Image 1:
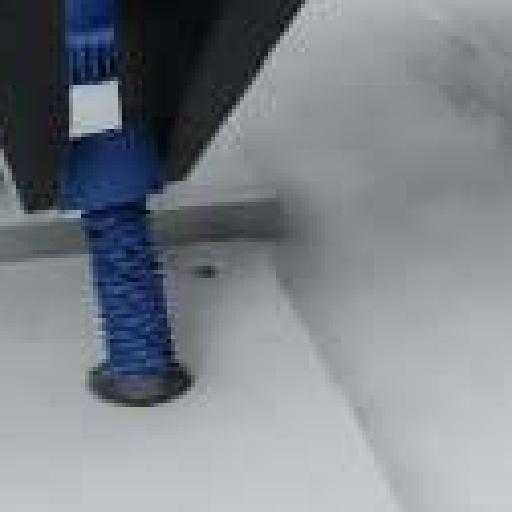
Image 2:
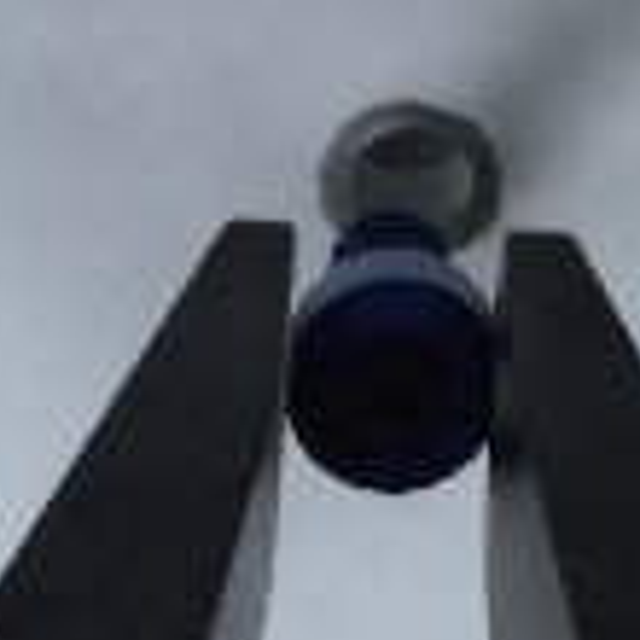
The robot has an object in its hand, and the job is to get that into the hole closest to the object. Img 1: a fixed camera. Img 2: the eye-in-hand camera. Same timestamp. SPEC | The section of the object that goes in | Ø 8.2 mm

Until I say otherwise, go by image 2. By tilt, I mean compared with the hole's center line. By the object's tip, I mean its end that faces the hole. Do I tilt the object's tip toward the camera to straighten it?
Yes.

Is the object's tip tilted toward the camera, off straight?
No.

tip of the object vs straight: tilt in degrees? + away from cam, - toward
+18°

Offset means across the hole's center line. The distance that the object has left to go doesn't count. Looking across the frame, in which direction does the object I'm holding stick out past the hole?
To the left.

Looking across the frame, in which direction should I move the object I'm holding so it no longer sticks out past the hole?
To the right.

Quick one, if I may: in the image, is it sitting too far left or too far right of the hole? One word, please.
left

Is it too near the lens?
No

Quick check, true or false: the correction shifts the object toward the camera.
True
